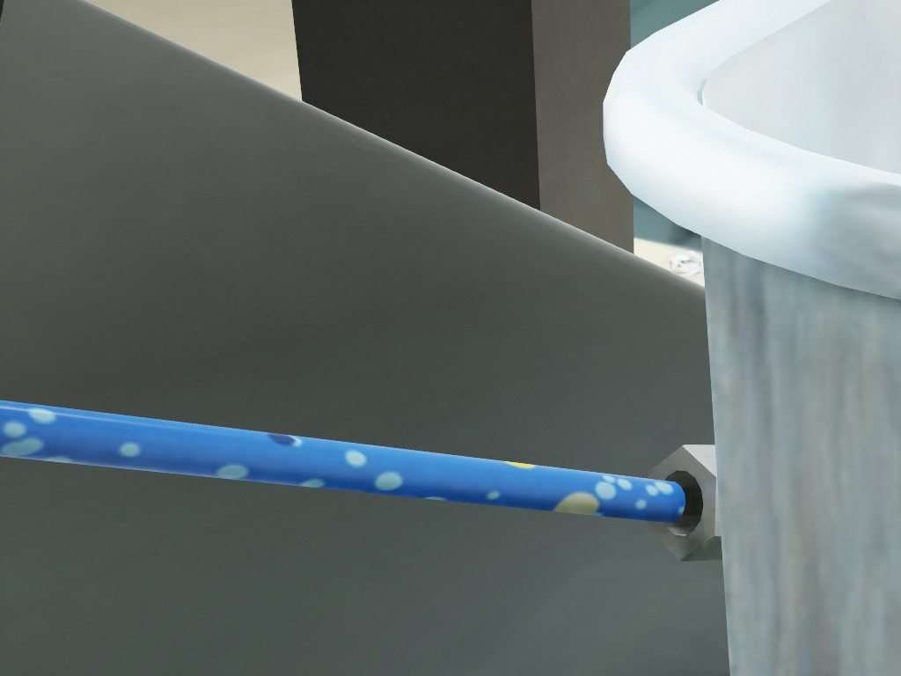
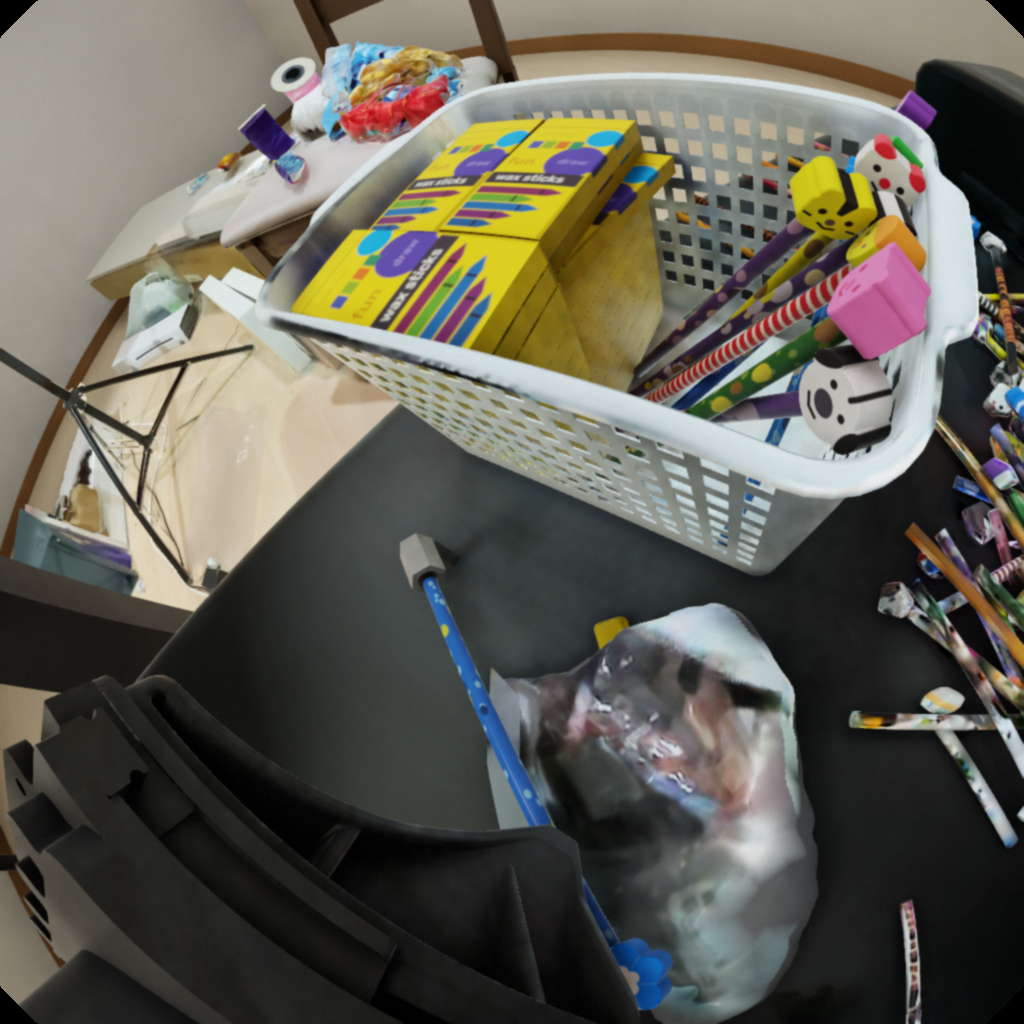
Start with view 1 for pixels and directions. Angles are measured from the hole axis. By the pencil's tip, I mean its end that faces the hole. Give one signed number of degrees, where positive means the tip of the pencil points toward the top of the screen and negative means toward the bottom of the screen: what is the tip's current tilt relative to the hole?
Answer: -5

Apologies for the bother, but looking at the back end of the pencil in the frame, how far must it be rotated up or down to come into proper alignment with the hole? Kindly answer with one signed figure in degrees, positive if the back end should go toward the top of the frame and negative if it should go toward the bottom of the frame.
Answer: -5°

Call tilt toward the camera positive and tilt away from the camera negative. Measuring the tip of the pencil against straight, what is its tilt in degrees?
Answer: -5°

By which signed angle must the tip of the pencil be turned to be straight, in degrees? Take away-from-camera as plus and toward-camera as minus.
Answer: -5°

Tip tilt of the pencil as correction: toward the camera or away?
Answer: As correction, the tip should be tilted 5° toward the camera.
